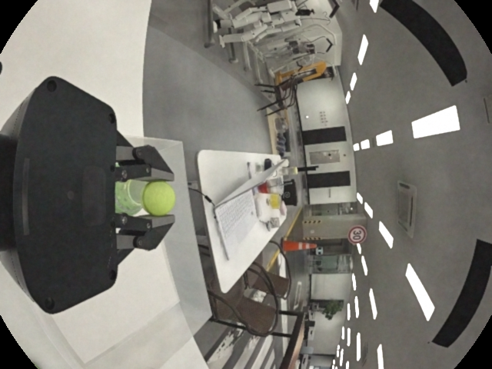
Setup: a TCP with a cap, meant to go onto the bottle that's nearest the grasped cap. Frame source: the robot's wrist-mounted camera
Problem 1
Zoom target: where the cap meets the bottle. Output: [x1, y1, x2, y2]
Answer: [100, 140, 200, 240]
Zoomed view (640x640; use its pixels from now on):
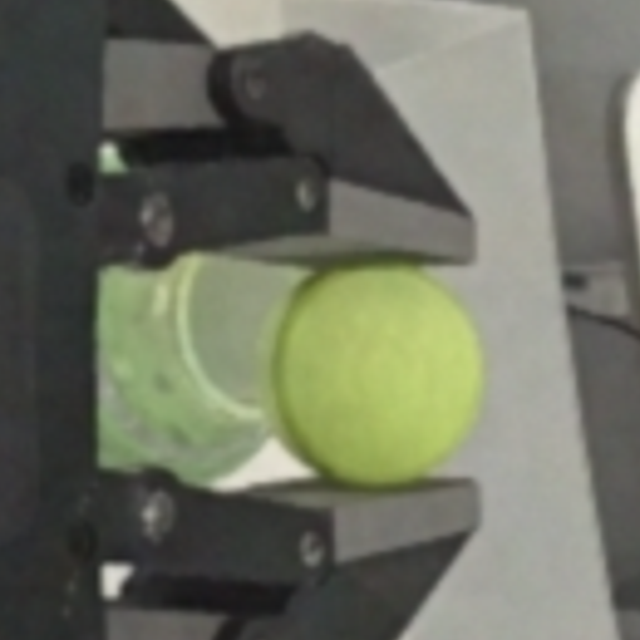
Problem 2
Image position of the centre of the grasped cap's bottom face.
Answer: (358,373)
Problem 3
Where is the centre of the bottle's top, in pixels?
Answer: (301,314)
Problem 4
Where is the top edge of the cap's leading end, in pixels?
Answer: (350,263)
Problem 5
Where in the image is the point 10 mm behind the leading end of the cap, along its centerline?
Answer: (378,372)
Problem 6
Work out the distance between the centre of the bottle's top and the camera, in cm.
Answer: 17.9 cm
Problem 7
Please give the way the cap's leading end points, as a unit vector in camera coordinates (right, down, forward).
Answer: [-0.68, 0.07, 0.73]
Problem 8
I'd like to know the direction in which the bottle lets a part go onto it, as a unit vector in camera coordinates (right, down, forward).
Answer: [-0.91, 0.07, 0.40]
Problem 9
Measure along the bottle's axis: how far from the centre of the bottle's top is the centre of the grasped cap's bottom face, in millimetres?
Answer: 8.6 mm
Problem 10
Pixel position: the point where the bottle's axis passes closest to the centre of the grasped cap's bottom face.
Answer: (337,310)
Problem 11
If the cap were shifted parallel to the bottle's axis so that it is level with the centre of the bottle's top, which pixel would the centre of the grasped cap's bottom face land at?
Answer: (321,374)
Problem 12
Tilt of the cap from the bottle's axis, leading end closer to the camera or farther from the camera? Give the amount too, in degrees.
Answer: 24° farther
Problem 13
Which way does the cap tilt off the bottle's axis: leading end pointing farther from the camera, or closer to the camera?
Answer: farther
